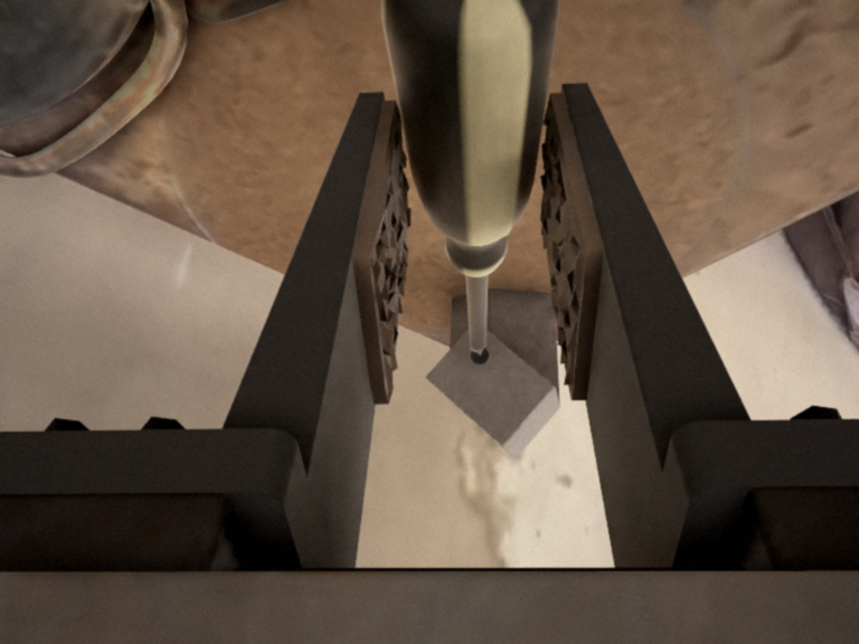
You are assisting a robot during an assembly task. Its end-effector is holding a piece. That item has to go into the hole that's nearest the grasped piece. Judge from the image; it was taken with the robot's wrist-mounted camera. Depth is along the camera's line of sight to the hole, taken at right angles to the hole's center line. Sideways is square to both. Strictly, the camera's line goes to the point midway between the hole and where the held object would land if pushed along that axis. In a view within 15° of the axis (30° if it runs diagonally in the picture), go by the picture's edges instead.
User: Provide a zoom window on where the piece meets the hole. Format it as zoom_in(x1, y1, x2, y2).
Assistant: zoom_in(400, 300, 520, 420)
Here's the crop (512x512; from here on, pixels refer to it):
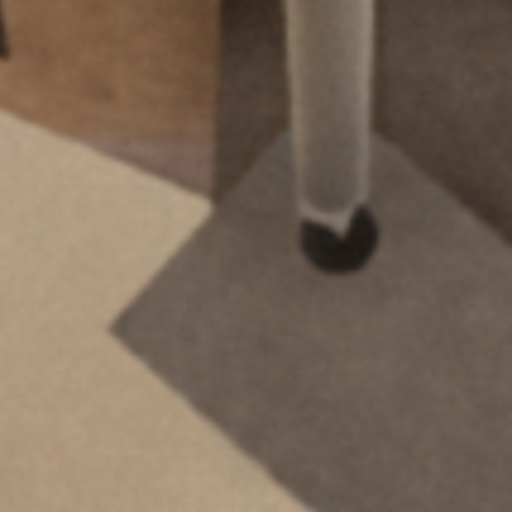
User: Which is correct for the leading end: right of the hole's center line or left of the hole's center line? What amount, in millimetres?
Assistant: right, 0.2 mm
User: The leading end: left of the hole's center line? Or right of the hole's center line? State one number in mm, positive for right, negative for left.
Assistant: 0.2
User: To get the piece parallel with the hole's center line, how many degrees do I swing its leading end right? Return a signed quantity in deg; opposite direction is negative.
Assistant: 7
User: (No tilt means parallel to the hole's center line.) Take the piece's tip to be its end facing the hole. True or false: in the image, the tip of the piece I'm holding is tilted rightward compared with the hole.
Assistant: False
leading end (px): (332, 221)
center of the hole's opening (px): (338, 235)
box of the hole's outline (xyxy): [299, 197, 378, 274]
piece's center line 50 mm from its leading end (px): (330, 42)
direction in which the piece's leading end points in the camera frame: [0.07, 0.27, 0.96]
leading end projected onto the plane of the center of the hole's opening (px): (344, 240)
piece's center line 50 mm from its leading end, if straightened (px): (226, 48)
